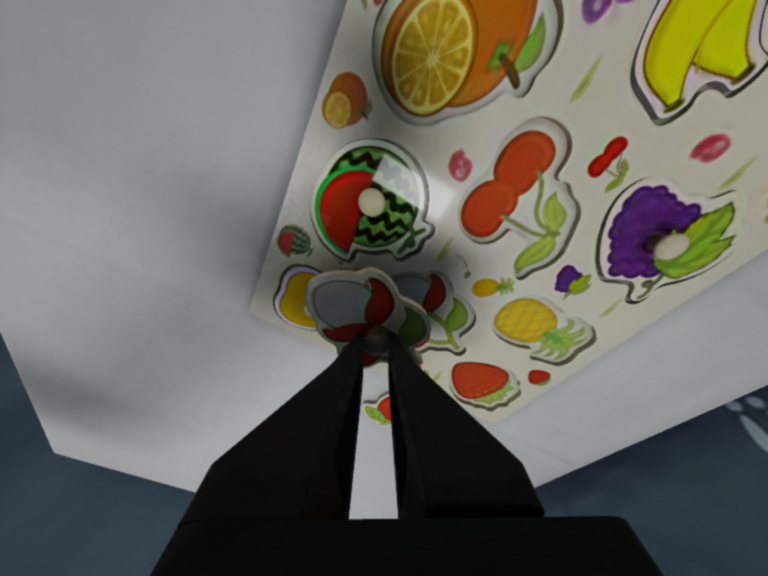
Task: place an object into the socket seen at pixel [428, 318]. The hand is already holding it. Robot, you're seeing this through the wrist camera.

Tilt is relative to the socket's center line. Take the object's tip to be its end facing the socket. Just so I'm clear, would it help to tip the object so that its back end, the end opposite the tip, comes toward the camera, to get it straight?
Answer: Yes
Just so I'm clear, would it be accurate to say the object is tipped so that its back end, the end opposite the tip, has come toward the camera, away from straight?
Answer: No
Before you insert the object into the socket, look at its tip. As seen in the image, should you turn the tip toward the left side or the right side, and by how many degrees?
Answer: The right side, 4 degrees
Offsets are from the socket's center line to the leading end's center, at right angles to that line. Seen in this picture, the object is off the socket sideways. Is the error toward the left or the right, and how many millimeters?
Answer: Toward the left, 32 mm
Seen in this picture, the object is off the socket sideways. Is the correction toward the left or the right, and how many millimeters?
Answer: Toward the right, 32 mm
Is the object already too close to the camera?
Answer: Yes
